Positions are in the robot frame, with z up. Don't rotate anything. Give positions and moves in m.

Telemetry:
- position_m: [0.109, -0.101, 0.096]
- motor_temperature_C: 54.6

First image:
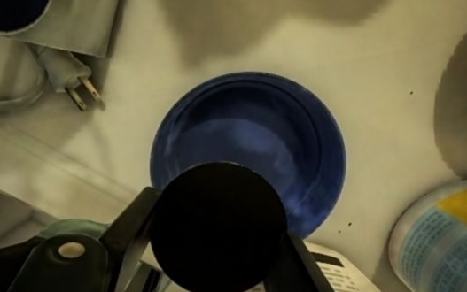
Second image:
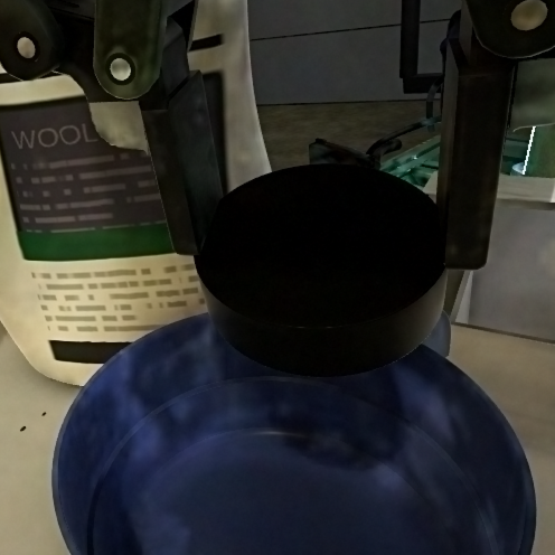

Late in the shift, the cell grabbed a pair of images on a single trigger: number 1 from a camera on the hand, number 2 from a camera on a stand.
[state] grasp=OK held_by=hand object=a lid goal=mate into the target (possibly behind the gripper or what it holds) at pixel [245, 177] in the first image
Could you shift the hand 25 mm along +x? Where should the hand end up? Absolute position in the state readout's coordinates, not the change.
[0.134, -0.101, 0.096]
